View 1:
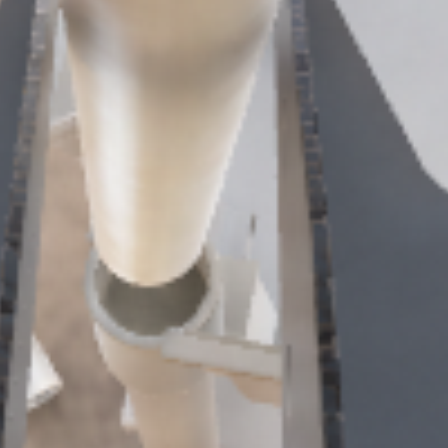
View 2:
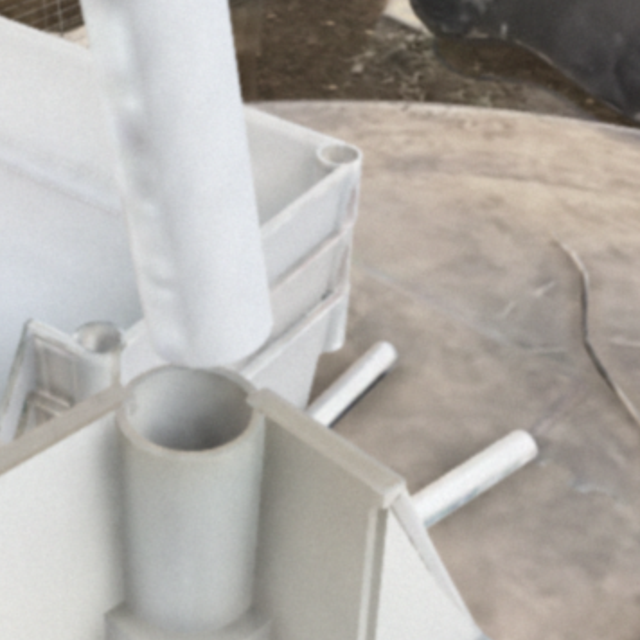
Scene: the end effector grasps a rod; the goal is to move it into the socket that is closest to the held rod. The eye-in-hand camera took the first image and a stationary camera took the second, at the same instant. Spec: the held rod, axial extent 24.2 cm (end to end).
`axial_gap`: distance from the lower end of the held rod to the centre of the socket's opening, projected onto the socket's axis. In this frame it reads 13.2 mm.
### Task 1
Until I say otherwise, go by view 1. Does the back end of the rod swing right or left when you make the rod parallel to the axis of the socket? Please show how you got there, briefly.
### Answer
Bottom at (149, 227)
50 mm back along its center line: (155, 162)
If it were straight, that would be at (128, 91)
The difference has a component of 29.8 px right
At about 9.86 px/mm, that's 29.8 / 9.86 = 3.0 mm
Its back end leans asin(3.0 / 50) = 3° that way, so its bottom points left
Answer: left
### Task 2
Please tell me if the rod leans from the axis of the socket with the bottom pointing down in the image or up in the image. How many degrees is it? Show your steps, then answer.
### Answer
Bottom at (149, 227)
50 mm back along its center line: (155, 162)
If it were straight, that would be at (128, 91)
The difference has a component of 68.4 px down in the image
At about 9.52 px/mm, that's 68.4 / 9.52 = 7.2 mm
Its back end leans asin(7.2 / 50) = 8° that way, so its bottom points up in the image
Answer: up, 8°
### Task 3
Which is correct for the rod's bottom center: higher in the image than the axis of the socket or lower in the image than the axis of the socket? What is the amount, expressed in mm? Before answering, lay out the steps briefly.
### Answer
Bottom at (149, 227), socket at (152, 277)
Gap along the axis ≈ 13.2 mm
Pushed straight in, it lands at (154, 255)
Its miss has a component of 22.6 px up in the image
Scale that way ≈ 7.59 px/mm
Offset = 22.6 / 7.59 = 3.0 mm
Answer: higher, 3.0 mm
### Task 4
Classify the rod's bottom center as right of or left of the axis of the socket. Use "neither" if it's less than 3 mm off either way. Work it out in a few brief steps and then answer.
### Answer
Bottom at (149, 227), socket at (152, 277)
Gap along the axis ≈ 13.2 mm
Pushed straight in, it lands at (154, 255)
Its miss has a component of 0.8 px right
Scale that way ≈ 7.56 px/mm
Offset = 0.8 / 7.56 = 0.1 mm
Answer: neither
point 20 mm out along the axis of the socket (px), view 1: (145, 236)
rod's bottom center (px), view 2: (210, 331)
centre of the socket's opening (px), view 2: (189, 408)
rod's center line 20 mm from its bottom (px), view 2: (184, 179)
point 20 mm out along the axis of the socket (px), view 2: (190, 272)
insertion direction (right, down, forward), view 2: [0.02, 0.78, 0.62]
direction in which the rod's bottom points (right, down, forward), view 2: [0.17, 0.80, 0.58]
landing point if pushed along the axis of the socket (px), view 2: (209, 418)
